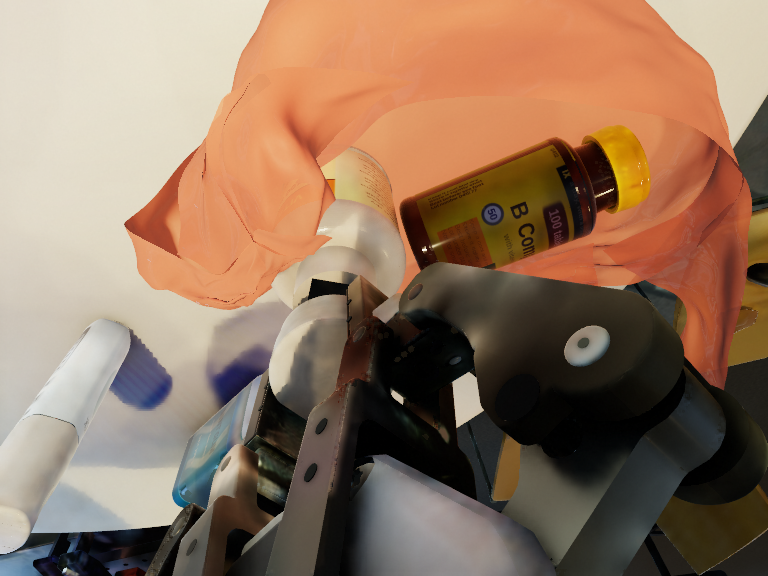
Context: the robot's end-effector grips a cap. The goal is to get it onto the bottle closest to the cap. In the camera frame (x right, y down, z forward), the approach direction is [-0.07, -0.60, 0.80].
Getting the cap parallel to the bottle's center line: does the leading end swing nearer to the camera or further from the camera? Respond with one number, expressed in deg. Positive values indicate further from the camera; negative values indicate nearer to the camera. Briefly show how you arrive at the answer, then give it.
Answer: If it were straight, the cap would be seen about 44° from end-on
It's seen about 29° from end-on
Its tail end leans 44 - 29 = 15° nearer to the camera, so its leading end points further from the camera
=> -15
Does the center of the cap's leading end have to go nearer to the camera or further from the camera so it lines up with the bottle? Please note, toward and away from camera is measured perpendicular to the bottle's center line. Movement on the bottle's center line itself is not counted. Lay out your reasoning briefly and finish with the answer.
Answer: Leading end at (334, 345), bottle at (336, 306)
Gap along the axis ≈ 12.4 mm
Pushed straight on, it lands at (335, 321)
Its miss has a component of 15.2 px further from the camera
Scale that way ≈ 2.11 px/mm
Offset = 15.2 / 2.11 = 7.2 mm
=> Nearer
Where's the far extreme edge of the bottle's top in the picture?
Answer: (335, 338)
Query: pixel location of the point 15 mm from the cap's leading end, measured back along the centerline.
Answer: (333, 368)
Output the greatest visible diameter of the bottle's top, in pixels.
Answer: 87 px
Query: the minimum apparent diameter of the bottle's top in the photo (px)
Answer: 67 px
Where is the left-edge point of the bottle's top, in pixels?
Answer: (291, 305)
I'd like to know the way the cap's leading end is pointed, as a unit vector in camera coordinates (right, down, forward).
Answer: [-0.09, -0.38, 0.92]
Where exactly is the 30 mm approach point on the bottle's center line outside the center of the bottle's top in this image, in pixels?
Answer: (334, 368)
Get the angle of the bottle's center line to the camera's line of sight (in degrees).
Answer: 39°
